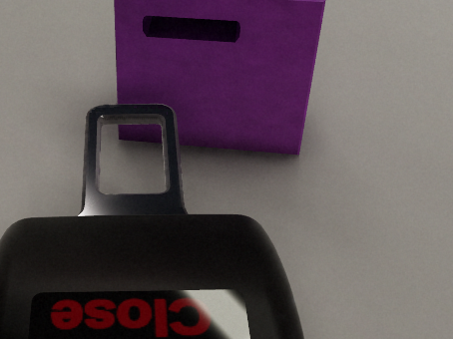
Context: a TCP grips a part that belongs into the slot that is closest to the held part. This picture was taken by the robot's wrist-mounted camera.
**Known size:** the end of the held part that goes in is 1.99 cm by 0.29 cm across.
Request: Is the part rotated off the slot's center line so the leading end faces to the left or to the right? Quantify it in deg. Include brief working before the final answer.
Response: Leading end at (130, 107)
50 mm back along its center line: (134, 287)
If it were straight, that would be at (84, 272)
The difference has a component of 52.5 px to the right
At about 5.8 px/mm, that's 52.5 / 5.8 = 9.1 mm
Its rear end leans asin(9.1 / 50) = 10° that way, so its leading end points to the left
=> 10 degrees left
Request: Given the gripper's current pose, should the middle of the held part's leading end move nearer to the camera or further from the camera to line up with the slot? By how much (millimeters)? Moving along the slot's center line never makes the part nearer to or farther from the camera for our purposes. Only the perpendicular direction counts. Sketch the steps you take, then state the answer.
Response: Leading end at (130, 107), slot at (190, 29)
Gap along the axis ≈ 18.4 mm
Pushed straight in, it lands at (142, 64)
Its miss has a component of 45.6 px further from the camera
Scale that way ≈ 3.72 px/mm
Offset = 45.6 / 3.72 = 12.3 mm
=> 12.3 mm nearer
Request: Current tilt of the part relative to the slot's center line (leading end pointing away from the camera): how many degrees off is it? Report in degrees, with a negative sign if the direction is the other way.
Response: -2
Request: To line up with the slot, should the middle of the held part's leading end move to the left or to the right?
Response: right
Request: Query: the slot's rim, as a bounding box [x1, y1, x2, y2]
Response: [142, 15, 241, 42]
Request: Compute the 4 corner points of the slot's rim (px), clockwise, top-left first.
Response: (142, 15), (241, 21), (239, 42), (142, 36)
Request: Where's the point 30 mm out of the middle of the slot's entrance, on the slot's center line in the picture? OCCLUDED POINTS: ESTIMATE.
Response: (176, 101)
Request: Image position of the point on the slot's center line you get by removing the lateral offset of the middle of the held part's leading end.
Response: (182, 71)
